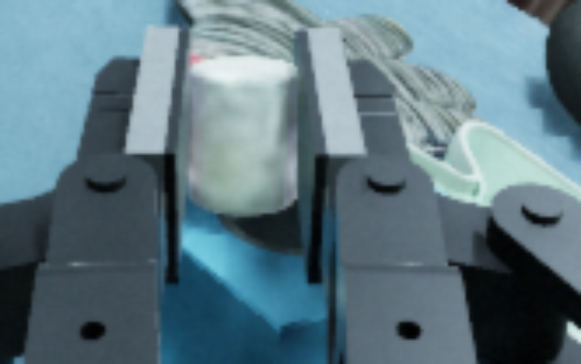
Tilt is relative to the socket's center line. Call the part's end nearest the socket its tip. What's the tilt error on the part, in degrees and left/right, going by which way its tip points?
8.9° right

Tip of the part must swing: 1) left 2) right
1

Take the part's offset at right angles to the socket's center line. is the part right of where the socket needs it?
no

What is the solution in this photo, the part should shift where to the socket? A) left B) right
B

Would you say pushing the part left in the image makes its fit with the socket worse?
Yes

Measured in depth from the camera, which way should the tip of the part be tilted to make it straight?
Away from the camera

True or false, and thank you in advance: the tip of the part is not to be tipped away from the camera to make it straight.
False

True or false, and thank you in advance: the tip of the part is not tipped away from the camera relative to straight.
True
